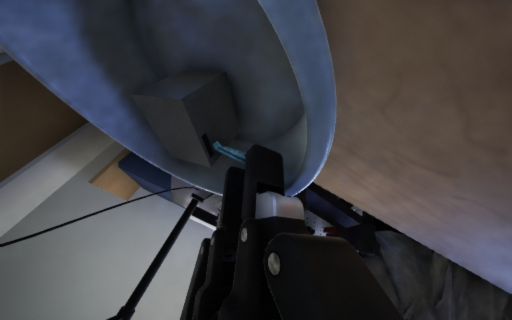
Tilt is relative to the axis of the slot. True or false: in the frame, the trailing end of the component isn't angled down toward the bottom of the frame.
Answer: False
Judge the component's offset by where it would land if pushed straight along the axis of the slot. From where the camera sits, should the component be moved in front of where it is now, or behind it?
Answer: in front
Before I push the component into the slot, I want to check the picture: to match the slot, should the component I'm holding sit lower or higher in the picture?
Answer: lower
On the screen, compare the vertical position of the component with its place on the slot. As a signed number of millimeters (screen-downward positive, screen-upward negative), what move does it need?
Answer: +1.7 mm
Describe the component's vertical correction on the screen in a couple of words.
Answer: Move it down
